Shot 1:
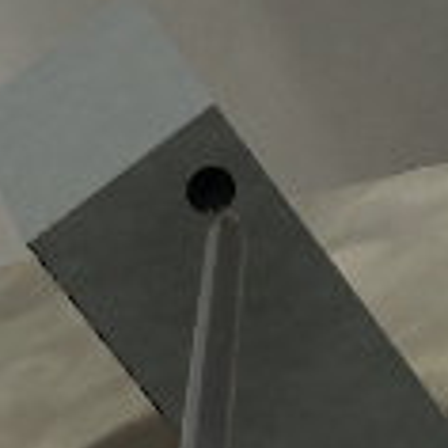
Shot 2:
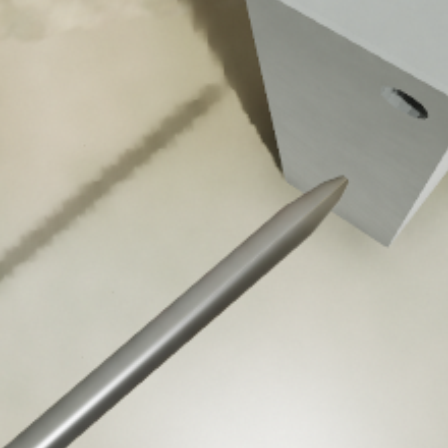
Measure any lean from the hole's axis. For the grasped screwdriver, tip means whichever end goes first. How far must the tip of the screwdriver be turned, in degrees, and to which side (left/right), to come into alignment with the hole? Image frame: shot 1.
14 degrees, left

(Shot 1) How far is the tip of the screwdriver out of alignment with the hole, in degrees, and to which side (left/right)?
14 degrees, right
